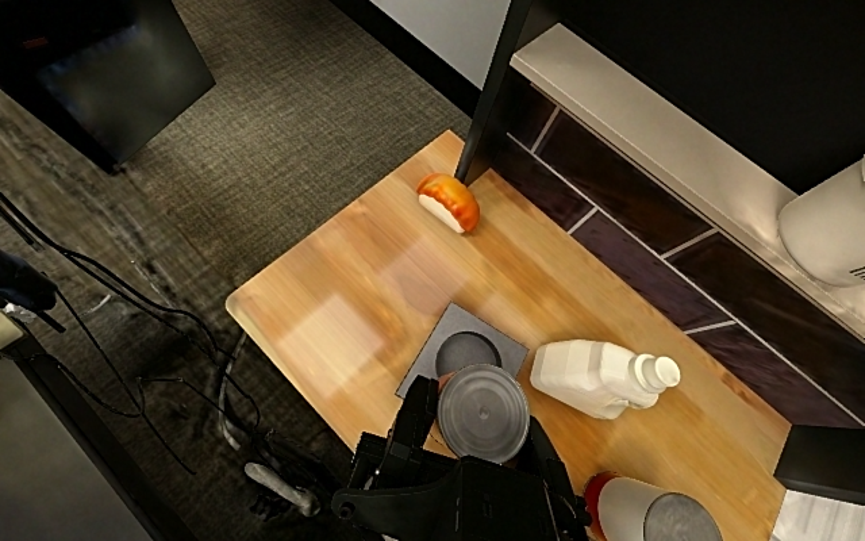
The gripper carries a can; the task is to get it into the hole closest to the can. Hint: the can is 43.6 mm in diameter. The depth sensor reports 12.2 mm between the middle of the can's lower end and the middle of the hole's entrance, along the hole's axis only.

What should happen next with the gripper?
Move the can 12.3 mm to the right and 27.9 mm toward the top of the picture. Then guide it straight in.
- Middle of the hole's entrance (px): [469, 365]
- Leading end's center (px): [456, 409]
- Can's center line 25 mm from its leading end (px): [466, 410]
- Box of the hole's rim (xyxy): [435, 331, 502, 401]
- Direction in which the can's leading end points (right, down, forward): [-0.15, 0.36, 0.92]
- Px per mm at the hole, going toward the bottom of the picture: 1.5
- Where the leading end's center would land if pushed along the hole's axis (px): [452, 408]
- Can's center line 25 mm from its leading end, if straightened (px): [465, 410]
